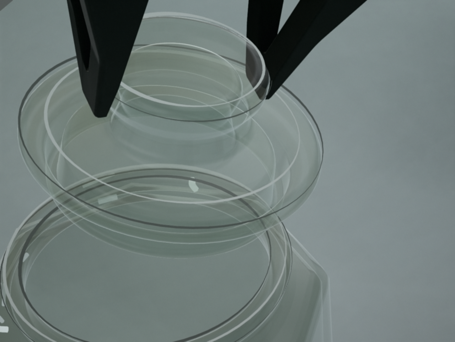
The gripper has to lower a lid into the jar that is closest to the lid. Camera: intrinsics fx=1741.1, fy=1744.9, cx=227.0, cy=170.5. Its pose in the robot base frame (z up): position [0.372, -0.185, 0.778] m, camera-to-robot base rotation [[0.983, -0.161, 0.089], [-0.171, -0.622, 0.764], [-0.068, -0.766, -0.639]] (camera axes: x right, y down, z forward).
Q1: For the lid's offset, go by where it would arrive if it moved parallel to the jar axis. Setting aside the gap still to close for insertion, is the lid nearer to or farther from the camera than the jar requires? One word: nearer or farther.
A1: farther
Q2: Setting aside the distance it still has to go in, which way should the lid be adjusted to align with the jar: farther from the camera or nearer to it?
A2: Nearer
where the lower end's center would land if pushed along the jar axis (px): x=170, y=235
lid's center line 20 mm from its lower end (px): x=171, y=133
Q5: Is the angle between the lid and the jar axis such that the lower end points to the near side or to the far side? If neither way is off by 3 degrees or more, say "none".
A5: none
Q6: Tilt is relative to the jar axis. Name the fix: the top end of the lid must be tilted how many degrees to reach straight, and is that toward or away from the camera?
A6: 2 degrees toward the camera
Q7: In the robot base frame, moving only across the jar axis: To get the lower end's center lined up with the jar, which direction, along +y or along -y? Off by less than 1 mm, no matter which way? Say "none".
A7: -y
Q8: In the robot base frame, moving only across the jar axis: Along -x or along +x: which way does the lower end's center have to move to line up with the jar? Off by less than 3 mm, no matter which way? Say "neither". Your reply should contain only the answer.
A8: -x
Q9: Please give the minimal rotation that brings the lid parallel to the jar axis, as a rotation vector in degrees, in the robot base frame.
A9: [1, -12, 0]
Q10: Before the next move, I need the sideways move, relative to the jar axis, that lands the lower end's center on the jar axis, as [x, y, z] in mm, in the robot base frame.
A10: [-9.3, -8.5, 0.0]
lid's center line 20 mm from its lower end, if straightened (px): x=159, y=135
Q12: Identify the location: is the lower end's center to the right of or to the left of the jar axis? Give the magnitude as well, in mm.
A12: 8.8 mm right
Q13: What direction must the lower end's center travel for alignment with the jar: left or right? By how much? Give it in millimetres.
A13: 8.8 mm left
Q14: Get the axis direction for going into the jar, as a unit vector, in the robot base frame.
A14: [0.00, 0.00, -1.00]
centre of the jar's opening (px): x=146, y=256
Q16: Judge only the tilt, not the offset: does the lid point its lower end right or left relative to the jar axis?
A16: left
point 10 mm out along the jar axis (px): x=143, y=234
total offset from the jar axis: 12.6 mm
